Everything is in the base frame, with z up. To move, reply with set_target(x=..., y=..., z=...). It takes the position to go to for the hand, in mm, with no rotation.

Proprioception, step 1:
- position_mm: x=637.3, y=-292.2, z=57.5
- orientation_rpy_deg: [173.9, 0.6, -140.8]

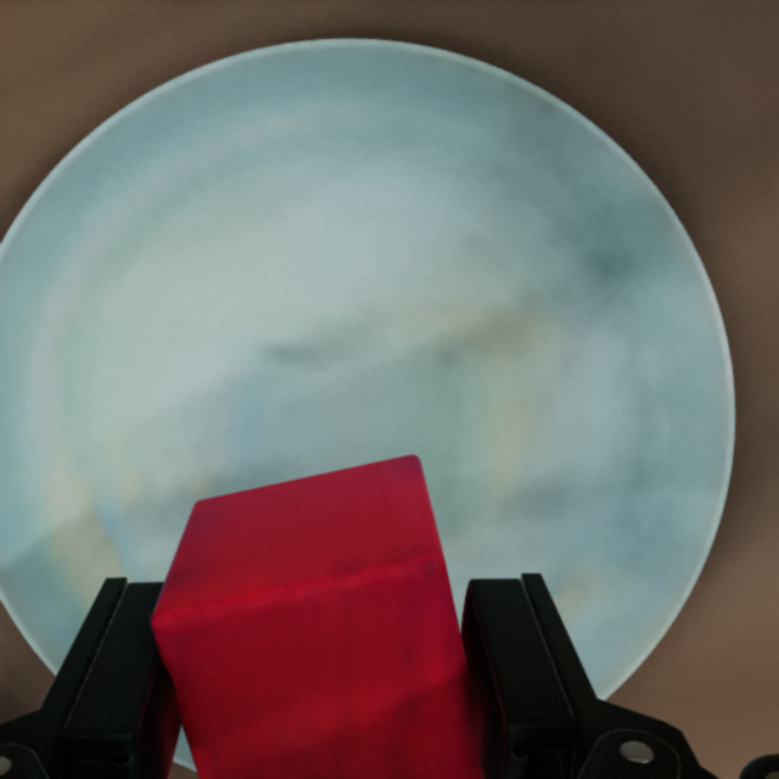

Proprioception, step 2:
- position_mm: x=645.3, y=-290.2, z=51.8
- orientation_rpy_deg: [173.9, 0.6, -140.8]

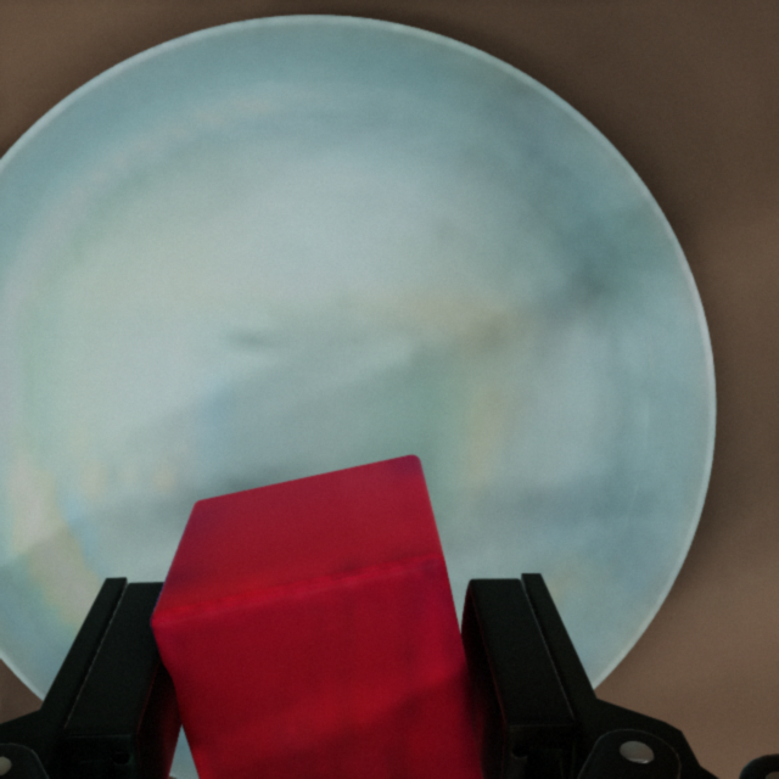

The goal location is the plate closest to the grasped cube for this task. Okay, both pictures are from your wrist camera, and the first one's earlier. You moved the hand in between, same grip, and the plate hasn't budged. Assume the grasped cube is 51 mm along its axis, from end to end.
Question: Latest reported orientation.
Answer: [173.9, 0.6, -140.8]
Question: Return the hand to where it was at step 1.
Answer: set_target(x=637.3, y=-292.2, z=57.5)
